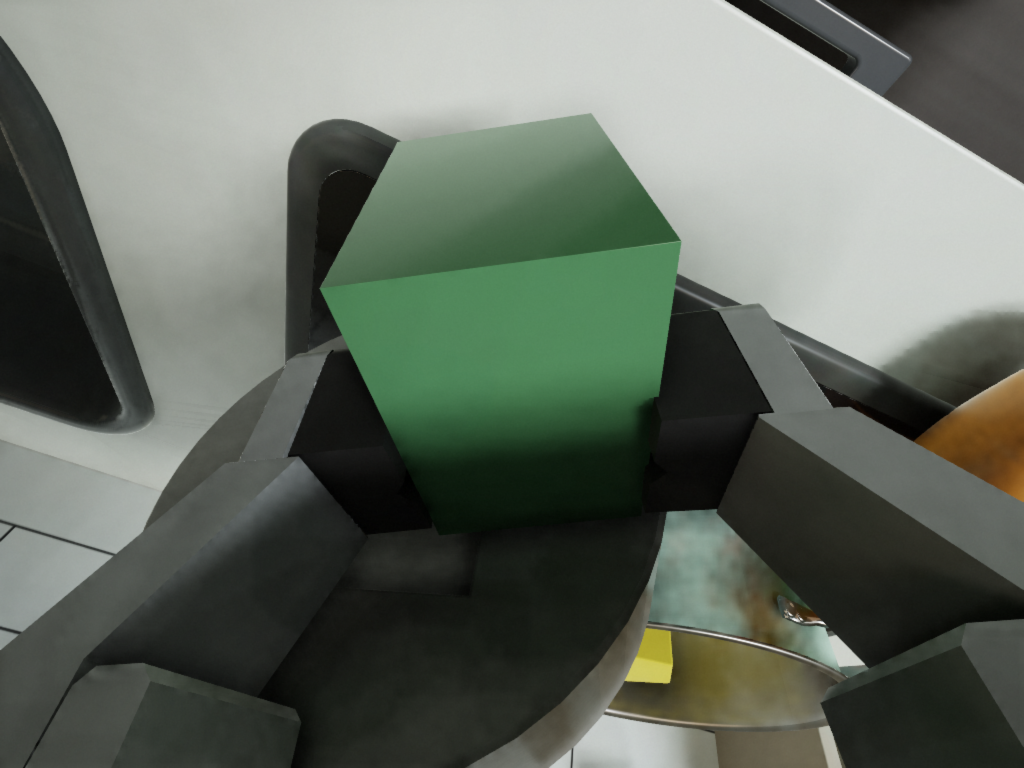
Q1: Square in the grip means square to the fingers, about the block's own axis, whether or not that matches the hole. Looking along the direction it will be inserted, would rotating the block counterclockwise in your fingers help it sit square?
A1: No
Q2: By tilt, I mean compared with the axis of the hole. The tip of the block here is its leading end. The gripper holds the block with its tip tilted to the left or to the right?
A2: The tip is tilted to the left.
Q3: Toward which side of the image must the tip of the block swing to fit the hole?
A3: Right
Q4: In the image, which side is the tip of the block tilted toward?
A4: Left
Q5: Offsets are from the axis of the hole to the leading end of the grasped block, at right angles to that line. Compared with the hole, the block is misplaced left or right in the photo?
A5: Right
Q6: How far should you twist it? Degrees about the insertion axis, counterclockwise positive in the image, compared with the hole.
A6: -9
